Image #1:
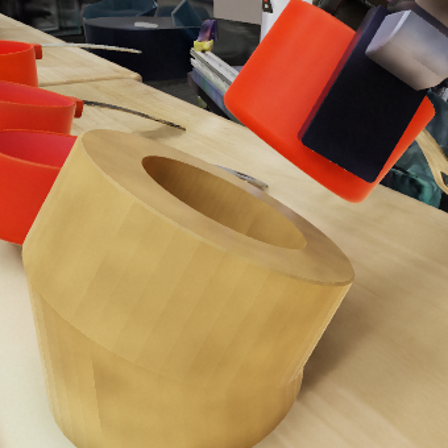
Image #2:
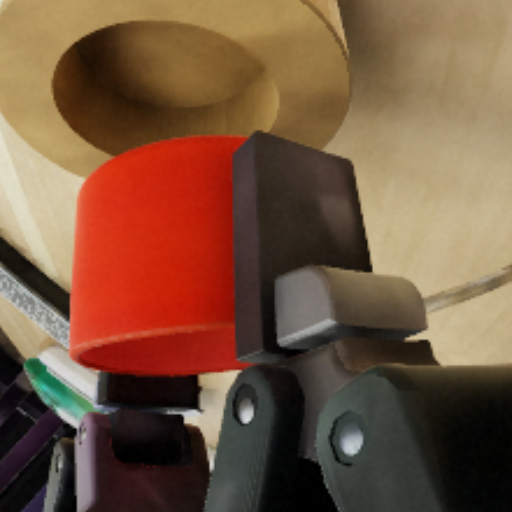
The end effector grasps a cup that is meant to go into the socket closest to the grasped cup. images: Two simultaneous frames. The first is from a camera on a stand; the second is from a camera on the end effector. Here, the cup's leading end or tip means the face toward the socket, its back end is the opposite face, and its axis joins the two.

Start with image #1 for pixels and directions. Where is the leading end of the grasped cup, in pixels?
(289, 155)
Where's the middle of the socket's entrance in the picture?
(227, 200)
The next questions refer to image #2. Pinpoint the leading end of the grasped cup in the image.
(197, 192)
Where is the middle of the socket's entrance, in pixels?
(164, 106)
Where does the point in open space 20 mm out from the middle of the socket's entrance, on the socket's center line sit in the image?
(156, 179)
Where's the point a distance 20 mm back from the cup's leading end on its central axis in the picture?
(207, 281)
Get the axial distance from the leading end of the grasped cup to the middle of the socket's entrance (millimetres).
20.2
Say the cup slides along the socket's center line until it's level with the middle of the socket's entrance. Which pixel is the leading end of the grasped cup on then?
(201, 119)
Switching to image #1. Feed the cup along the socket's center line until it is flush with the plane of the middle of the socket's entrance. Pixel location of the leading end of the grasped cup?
(256, 214)
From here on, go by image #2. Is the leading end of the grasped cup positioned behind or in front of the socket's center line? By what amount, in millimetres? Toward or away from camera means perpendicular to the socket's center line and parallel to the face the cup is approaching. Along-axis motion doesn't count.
3.8 mm behind
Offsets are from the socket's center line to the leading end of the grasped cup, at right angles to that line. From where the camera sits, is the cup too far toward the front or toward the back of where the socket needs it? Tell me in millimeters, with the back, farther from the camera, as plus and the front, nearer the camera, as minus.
+3.8 mm
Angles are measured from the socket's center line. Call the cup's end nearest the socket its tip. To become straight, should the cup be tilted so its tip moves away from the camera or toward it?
It should be tilted so its tip moves away from the camera.
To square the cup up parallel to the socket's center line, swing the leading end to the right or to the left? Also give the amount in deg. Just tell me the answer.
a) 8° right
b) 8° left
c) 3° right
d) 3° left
a
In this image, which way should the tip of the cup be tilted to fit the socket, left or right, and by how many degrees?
Right, 8 degrees
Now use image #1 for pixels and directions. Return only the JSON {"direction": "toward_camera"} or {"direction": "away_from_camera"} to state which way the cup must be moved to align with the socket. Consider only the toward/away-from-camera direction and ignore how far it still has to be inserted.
{"direction": "toward_camera"}
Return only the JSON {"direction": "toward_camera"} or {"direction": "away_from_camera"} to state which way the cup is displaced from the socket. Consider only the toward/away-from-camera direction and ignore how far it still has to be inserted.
{"direction": "away_from_camera"}
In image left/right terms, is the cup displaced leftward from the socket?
No
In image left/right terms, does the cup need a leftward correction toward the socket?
Yes
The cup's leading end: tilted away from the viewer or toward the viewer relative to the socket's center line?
Toward
